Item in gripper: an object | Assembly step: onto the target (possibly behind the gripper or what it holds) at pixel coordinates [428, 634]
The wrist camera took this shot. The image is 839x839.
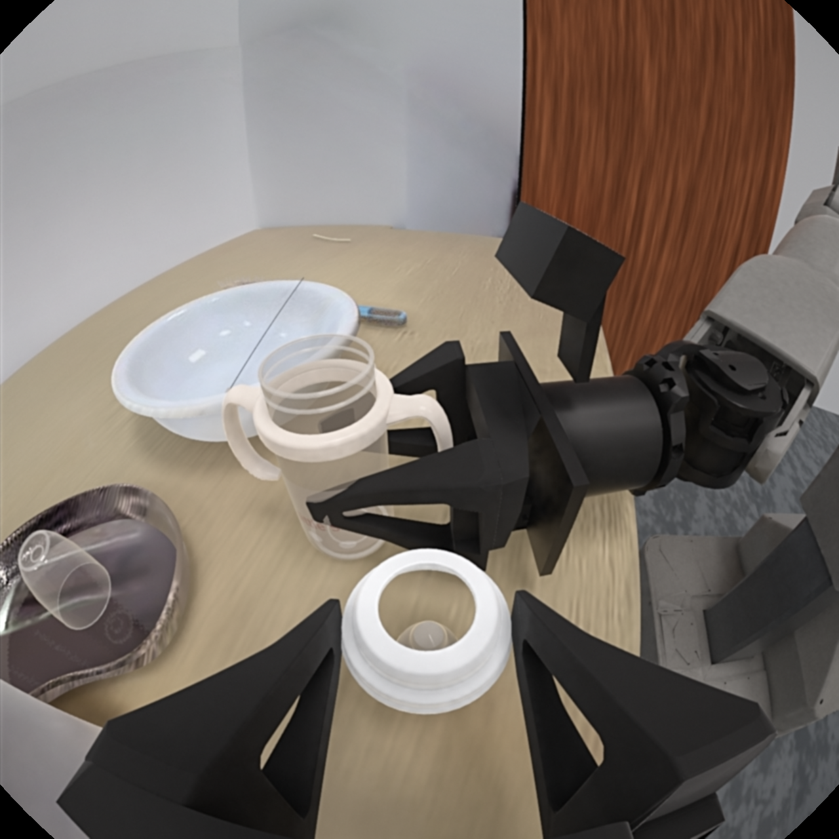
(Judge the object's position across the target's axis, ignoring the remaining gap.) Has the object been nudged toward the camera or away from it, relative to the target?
Toward it
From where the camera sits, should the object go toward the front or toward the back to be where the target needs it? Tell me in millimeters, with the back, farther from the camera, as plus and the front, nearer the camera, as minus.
+1.7 mm
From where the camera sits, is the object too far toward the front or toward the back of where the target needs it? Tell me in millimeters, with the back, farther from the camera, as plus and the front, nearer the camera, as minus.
-1.7 mm
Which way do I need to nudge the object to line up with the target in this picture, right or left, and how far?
Right, 0.7 mm
